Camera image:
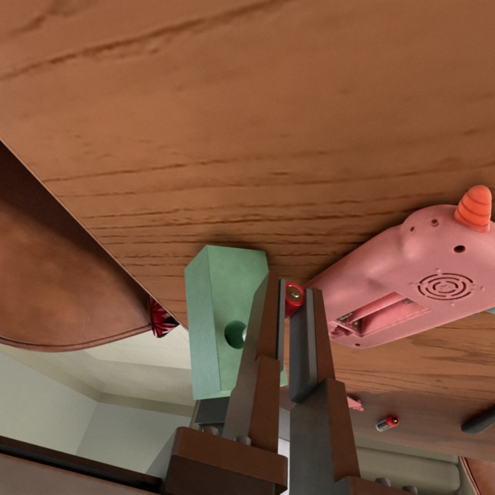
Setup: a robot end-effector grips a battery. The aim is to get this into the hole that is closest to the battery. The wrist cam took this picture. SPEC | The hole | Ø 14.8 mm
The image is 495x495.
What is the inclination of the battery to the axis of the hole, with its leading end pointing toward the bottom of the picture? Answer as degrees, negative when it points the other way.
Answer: 10
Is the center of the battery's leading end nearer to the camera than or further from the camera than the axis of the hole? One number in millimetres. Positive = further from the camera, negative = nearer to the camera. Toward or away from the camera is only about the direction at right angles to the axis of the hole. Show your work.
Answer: Leading end at (252, 337), hole at (237, 334)
Gap along the axis ≈ 14.5 mm
Pushed straight in, it lands at (238, 344)
Its miss has a component of 3.7 px nearer to the camera
Scale that way ≈ 1.71 px/mm
Offset = 3.7 / 1.71 = 2.2 mm
So: -2.2
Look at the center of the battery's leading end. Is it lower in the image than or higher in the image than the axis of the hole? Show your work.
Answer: Leading end at (252, 337), hole at (237, 334)
Gap along the axis ≈ 14.5 mm
Pushed straight in, it lands at (238, 344)
Its miss has a component of 9.1 px toward the bottom of the picture
Scale that way ≈ 2.01 px/mm
Offset = 9.1 / 2.01 = 4.5 mm
So: Lower
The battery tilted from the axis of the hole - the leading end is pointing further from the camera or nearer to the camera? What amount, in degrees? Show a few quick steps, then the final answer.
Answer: Leading end at (252, 337)
30 mm back along its center line: (279, 309)
If it were straight, that would be at (287, 319)
The difference has a component of 1.3 px nearer to the camera
At about 1.88 px/mm, that's 1.3 / 1.88 = 0.7 mm
Its tail end leans asin(0.7 / 30) = 1° that way, so its leading end points further from the camera
So: 1° further
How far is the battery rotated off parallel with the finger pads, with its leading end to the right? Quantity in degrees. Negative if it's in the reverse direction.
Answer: 0
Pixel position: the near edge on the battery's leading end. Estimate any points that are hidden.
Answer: (243, 341)
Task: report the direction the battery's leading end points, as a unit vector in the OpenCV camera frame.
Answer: [-0.37, 0.57, 0.73]
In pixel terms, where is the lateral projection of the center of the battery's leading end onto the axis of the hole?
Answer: (251, 326)
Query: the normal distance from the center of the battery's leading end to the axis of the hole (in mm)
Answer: 5.0
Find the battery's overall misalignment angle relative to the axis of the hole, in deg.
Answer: 10
